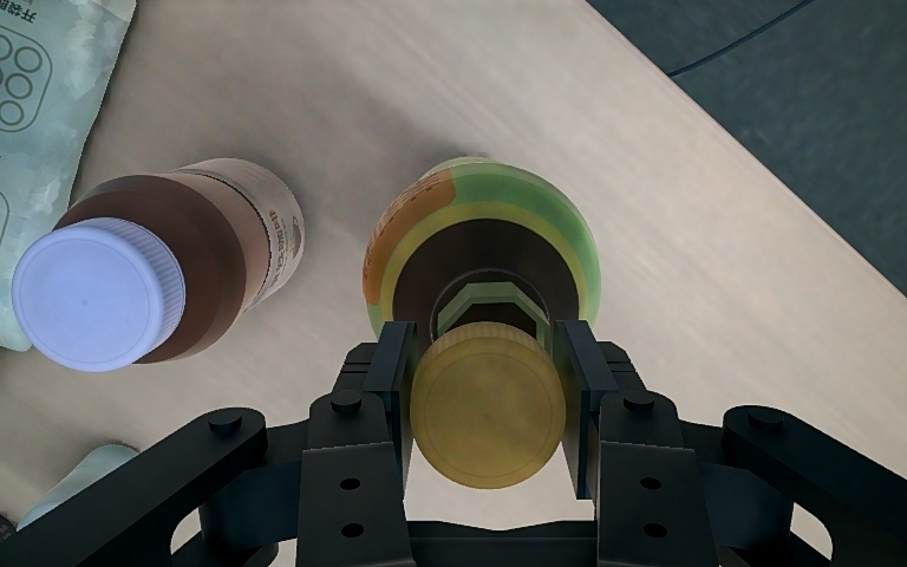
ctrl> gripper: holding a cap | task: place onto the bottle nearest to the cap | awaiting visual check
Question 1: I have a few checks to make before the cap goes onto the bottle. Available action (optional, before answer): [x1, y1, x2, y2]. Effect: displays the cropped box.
[270, 237, 600, 567]
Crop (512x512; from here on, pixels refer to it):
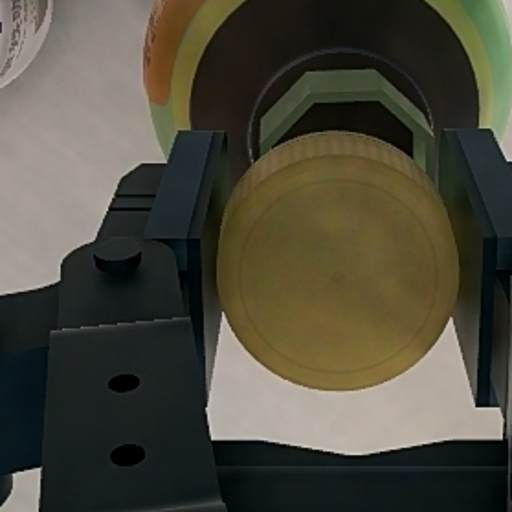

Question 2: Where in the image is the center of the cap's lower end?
(334, 243)

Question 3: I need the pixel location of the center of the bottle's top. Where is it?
(347, 175)

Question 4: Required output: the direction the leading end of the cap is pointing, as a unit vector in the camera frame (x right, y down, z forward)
[0.02, -0.10, 0.99]

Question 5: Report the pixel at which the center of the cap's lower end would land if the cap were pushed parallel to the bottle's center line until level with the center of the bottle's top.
(332, 229)

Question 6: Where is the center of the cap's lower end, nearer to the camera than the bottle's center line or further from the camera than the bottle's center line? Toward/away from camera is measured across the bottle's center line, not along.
further

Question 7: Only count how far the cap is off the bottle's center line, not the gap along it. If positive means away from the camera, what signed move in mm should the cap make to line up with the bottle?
-7.6 mm

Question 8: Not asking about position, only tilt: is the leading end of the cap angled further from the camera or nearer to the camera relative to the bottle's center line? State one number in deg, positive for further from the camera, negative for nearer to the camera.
8
